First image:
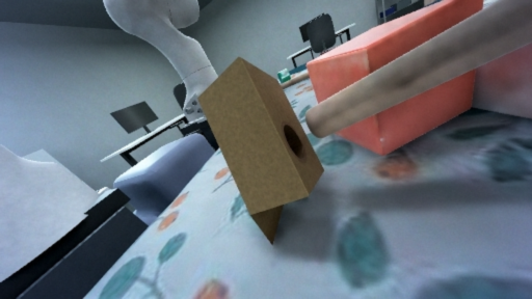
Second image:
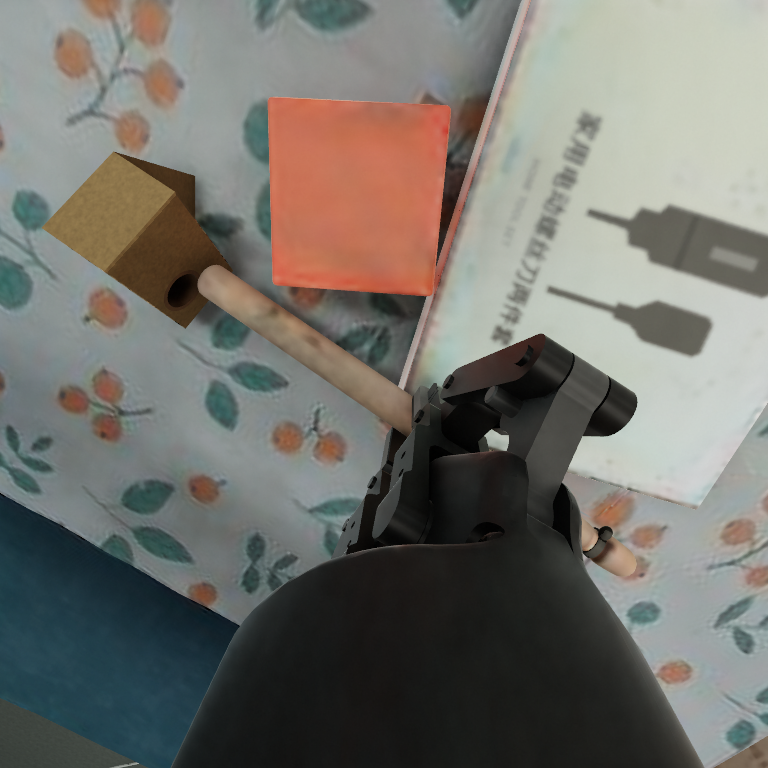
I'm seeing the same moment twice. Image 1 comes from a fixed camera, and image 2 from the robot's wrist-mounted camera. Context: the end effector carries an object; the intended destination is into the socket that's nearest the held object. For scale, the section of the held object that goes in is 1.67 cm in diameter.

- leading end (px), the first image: (308, 127)
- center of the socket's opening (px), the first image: (294, 141)
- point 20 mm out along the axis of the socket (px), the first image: (334, 120)
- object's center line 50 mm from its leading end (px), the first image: (426, 66)
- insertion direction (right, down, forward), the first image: [-0.77, 0.43, 0.47]
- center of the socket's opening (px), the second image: (183, 290)
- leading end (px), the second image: (205, 276)
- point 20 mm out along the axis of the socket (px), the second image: (215, 312)
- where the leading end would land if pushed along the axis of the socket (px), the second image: (194, 268)
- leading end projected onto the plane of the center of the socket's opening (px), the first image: (298, 133)
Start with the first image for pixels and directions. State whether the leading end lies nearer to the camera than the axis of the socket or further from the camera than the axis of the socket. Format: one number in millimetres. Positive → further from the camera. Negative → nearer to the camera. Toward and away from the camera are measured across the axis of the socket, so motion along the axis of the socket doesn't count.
11.9
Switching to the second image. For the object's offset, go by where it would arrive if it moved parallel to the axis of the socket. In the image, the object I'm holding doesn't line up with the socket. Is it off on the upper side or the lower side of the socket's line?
upper
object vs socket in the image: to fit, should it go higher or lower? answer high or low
low
